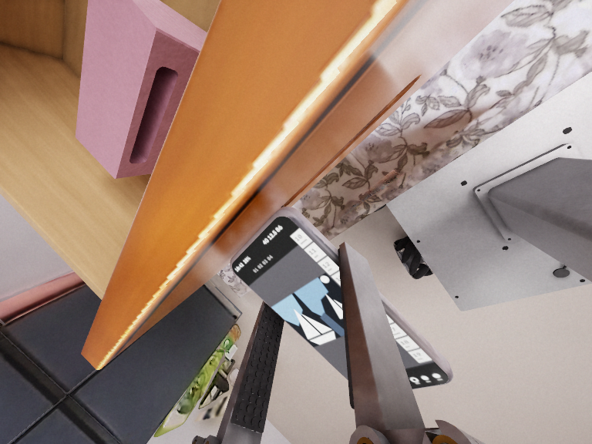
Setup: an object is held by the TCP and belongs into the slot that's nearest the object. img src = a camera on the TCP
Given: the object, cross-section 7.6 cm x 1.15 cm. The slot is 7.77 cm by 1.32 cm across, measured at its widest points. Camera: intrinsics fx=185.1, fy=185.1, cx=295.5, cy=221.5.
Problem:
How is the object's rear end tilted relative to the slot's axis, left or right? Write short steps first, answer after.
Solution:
Leading end at (252, 235)
50 mm back along its center line: (302, 283)
If it were straight, that would be at (299, 287)
The difference has a component of 4.5 px right
At about 1.42 px/mm, that's 4.5 / 1.42 = 3.2 mm
Its rear end leans asin(3.2 / 50) = 4° that way, so its leading end points left
So: Right
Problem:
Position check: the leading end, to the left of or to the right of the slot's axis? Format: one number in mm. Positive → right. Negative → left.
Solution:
-0.4
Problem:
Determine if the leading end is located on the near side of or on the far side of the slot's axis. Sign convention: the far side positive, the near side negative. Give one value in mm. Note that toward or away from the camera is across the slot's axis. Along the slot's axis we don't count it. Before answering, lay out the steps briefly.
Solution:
Leading end at (252, 235), slot at (151, 123)
Gap along the axis ≈ 103.7 mm
Pushed straight in, it lands at (148, 121)
Its miss has a component of 3.0 px to the near side
Scale that way ≈ 1.24 px/mm
Offset = 3.0 / 1.24 = 2.4 mm
So: -2.4
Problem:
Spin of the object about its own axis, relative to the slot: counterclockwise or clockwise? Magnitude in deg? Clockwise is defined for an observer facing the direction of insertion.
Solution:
Clockwise, 1°
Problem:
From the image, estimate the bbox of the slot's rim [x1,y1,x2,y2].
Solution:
[128, 64, 179, 164]
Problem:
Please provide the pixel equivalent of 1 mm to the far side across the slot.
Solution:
1.2
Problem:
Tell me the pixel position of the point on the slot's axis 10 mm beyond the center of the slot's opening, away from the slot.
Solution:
(161, 134)
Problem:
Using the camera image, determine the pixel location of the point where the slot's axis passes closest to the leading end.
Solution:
(253, 235)
